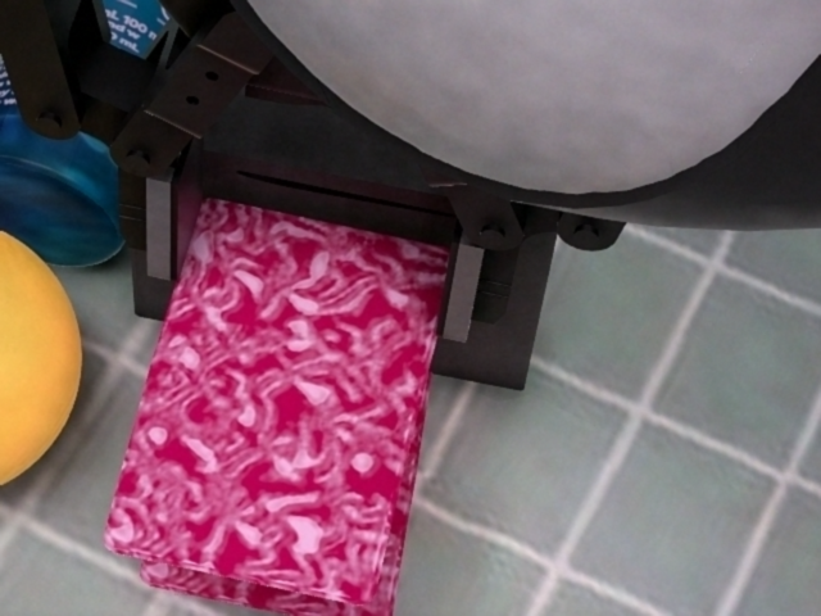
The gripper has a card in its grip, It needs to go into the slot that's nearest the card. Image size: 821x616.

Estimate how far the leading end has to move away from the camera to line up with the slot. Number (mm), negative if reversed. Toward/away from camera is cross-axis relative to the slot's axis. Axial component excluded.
-6.9

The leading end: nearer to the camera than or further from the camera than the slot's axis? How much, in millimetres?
6.9 mm further

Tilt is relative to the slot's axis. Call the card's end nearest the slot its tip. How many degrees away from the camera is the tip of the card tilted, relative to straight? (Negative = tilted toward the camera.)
-2°

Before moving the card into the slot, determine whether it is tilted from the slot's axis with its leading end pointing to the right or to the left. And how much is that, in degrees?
1° right

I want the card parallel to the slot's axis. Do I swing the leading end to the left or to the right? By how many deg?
1° left
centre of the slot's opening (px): (369,200)
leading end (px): (329,221)
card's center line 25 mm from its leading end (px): (303,318)
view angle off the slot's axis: 56°
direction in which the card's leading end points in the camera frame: [0.20, -0.84, 0.50]
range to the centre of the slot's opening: 51.2 cm
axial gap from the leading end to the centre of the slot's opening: 3.3 mm
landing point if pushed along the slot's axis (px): (332,209)
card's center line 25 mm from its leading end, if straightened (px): (305,316)
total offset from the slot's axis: 10.1 mm
